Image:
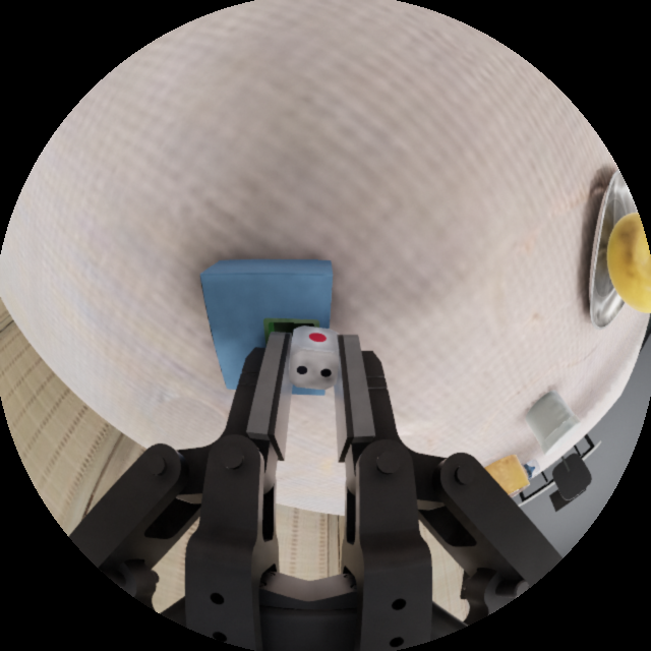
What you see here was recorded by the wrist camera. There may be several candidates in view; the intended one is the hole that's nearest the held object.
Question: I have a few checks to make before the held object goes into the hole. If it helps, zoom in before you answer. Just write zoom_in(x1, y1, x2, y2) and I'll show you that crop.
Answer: zoom_in(230, 240, 400, 410)
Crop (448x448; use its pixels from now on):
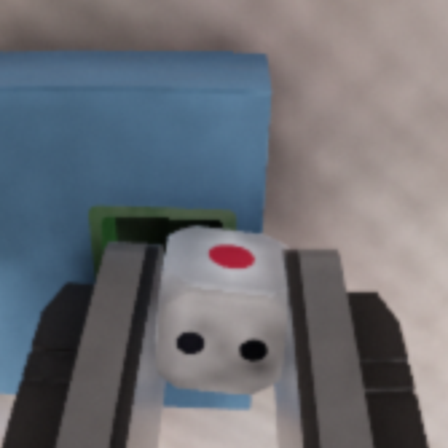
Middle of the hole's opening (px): (163, 270)
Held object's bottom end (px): (223, 278)
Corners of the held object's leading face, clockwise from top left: (171, 219), (291, 235), (269, 330), (160, 317)
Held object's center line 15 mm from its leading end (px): (222, 345)
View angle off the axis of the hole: 35 deg
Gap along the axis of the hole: 0.2 cm
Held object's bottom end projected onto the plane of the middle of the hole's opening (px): (223, 271)
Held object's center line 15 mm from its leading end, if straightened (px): (219, 350)
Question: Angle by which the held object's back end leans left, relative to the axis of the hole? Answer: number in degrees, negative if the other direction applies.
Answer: -1
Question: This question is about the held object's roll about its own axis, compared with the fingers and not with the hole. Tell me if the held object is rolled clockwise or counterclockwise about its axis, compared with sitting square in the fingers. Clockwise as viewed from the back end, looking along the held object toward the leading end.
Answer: Clockwise
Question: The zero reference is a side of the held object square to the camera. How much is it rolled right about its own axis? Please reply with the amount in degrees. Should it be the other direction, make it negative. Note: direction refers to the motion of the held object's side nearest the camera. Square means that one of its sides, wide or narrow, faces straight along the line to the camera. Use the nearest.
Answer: 7
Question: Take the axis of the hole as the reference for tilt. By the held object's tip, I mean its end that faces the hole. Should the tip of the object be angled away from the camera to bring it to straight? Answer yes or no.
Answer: no
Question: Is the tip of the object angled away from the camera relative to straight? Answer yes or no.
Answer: yes
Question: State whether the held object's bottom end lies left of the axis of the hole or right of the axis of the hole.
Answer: Right
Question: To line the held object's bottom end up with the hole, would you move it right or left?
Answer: Left
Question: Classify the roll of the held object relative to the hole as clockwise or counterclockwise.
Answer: Clockwise
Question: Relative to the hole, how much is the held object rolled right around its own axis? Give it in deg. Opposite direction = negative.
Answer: 7
